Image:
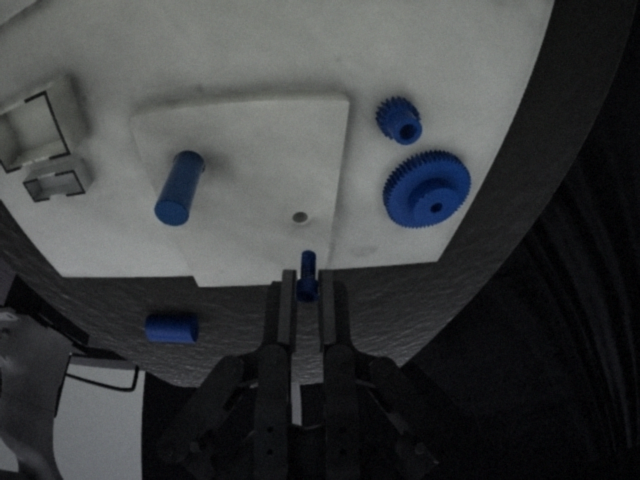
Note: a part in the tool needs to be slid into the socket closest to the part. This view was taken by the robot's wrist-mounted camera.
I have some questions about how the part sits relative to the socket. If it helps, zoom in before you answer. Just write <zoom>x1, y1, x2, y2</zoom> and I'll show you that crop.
<zoom>240, 200, 360, 320</zoom>
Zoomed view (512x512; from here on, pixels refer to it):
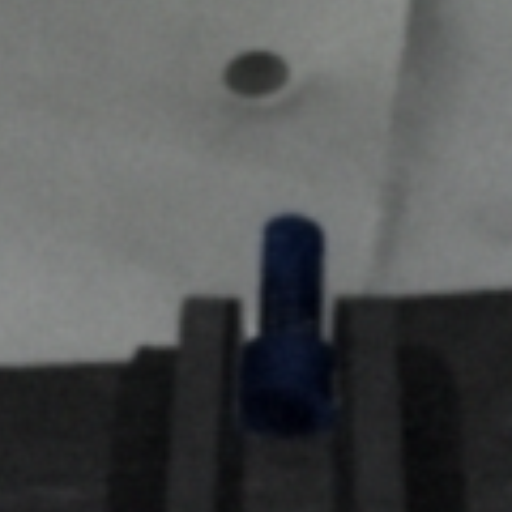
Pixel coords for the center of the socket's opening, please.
[256, 75]
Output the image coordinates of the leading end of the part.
[293, 232]
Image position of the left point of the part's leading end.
[262, 232]
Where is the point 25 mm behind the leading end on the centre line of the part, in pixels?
[287, 403]
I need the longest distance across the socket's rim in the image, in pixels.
64 px
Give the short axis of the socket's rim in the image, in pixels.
45 px
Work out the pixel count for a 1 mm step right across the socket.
7.1
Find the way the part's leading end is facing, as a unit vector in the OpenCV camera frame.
[0.01, -0.75, 0.66]
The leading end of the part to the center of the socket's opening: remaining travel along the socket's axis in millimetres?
26.8 mm
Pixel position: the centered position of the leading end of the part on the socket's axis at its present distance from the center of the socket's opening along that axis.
[272, 227]
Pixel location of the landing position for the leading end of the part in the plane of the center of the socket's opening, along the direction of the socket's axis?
[275, 80]
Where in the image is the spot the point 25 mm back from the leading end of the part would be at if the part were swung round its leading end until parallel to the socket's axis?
[314, 404]
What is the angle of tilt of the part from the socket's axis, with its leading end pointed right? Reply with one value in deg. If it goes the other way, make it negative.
7
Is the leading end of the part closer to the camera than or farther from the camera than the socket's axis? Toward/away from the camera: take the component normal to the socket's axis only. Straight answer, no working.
farther
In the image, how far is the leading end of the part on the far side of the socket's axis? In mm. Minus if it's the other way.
1.5
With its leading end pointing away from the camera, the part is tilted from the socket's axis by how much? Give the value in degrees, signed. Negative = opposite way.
2
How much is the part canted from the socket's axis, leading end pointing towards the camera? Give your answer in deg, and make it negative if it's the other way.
-2
